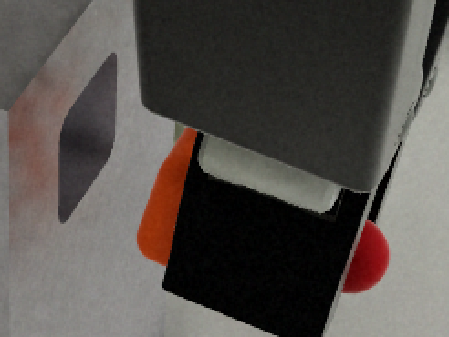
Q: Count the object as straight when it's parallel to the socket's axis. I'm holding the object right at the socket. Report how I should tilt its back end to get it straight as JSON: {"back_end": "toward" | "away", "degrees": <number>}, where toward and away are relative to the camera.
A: {"back_end": "toward", "degrees": 9}
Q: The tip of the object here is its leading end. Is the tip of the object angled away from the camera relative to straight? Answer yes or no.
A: no
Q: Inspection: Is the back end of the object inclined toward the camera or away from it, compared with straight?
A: The back end is inclined 9° away from the camera.
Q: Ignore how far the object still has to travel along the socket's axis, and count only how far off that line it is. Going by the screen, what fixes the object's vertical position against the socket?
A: Bring it higher
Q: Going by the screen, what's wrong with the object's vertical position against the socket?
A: It's low
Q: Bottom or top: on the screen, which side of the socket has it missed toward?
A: bottom
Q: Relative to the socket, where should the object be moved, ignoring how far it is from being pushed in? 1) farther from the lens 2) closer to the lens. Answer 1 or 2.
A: 2
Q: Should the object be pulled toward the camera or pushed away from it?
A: pulled
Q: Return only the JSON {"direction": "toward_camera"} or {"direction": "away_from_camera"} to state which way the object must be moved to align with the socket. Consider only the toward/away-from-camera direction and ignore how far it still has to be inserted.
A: {"direction": "toward_camera"}
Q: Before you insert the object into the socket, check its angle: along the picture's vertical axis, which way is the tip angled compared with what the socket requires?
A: Up
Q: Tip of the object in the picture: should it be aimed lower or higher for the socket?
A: lower
